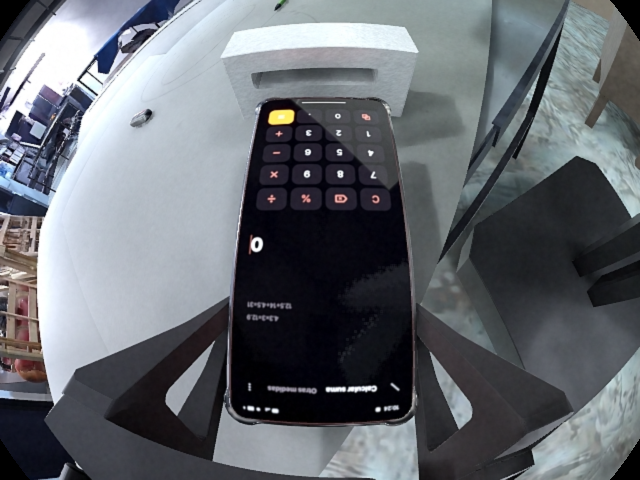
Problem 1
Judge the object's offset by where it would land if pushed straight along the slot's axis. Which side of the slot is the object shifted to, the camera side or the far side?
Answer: The far side, 1.6 mm.
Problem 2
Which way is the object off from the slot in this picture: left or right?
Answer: right
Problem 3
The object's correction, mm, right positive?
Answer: -5.6 mm
